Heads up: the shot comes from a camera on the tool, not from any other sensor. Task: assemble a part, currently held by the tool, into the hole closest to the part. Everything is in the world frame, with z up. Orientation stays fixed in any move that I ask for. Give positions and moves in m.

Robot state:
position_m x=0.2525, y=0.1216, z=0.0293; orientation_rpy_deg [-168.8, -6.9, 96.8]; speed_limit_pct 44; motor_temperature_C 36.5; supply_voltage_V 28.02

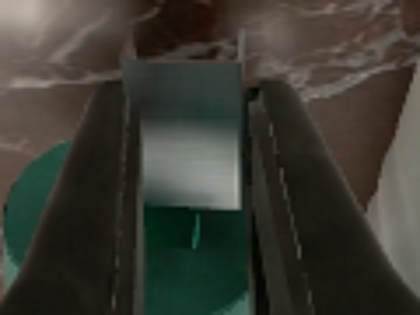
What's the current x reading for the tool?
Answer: 0.2525
